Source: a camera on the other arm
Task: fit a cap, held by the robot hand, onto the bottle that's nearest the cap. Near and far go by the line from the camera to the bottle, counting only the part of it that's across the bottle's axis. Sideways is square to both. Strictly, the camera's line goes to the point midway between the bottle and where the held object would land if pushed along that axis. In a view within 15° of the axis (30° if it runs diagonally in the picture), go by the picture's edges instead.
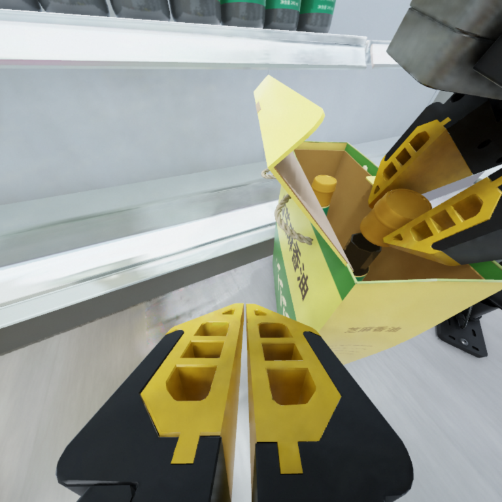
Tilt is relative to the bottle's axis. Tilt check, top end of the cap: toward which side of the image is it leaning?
Right
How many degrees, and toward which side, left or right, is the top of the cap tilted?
8 degrees, right
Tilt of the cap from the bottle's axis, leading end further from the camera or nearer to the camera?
further
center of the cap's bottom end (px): [380, 230]
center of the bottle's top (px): [366, 242]
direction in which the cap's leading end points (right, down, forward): [0.04, 0.48, 0.88]
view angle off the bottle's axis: 55°
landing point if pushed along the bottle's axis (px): [371, 242]
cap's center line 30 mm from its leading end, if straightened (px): [401, 200]
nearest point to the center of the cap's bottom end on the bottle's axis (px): [374, 230]
